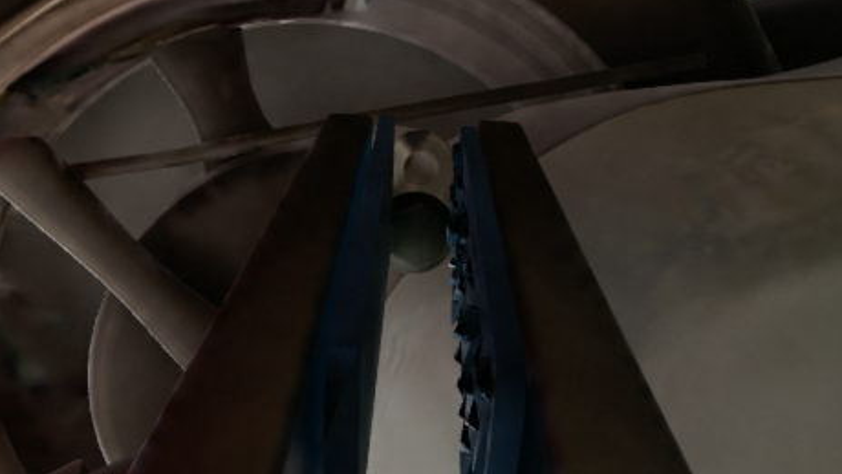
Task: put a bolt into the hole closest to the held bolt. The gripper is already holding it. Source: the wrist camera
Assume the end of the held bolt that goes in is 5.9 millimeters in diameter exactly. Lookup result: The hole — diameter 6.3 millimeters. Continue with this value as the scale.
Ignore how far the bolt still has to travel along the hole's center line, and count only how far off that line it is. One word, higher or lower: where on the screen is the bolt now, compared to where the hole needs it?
lower
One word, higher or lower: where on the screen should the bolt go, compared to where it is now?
higher
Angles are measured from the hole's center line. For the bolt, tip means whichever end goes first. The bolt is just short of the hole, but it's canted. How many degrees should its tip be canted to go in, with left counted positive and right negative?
+6°
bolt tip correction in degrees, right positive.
-6
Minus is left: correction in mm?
6.7 mm
